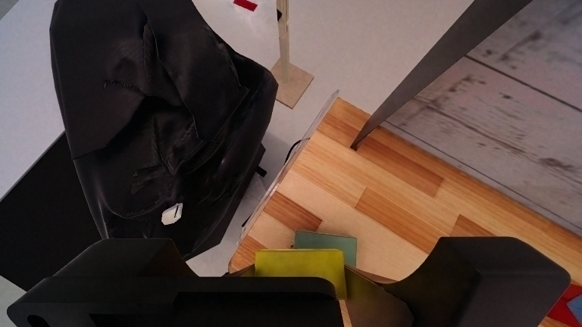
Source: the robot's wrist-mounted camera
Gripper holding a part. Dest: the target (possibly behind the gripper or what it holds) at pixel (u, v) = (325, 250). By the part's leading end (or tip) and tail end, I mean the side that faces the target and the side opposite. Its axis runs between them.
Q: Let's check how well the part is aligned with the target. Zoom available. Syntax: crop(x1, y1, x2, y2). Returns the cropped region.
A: crop(200, 97, 430, 327)
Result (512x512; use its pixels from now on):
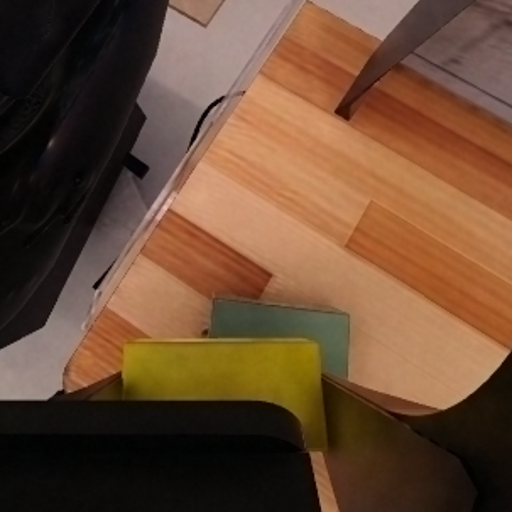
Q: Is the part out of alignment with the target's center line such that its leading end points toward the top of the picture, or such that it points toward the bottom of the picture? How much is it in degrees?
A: 9.3° down
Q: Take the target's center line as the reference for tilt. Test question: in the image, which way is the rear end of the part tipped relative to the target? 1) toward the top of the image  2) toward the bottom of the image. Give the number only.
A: 1
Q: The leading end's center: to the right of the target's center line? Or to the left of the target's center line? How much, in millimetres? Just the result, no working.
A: 26.5 mm left
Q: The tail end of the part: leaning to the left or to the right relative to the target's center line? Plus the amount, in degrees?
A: 0.8° left
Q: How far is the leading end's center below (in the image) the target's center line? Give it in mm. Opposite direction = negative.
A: 6.5
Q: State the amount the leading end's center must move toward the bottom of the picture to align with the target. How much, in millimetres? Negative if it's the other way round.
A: -6.5
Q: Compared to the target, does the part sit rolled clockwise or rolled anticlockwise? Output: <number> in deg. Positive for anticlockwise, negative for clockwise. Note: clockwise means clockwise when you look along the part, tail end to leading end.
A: 7.0
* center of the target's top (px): (279,341)
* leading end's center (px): (220,382)
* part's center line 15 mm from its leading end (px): (221,388)
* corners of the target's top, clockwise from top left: (212,297), (351,313), (348,388), (205,370)
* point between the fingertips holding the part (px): (218,379)
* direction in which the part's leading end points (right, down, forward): [0.02, 0.37, 0.93]
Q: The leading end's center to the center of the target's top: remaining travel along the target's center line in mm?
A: Hard to tell from nearly end-on: probably 29 to 51 mm. A side view would settle it.
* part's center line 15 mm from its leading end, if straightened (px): (221,396)
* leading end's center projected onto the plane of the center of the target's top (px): (218,357)
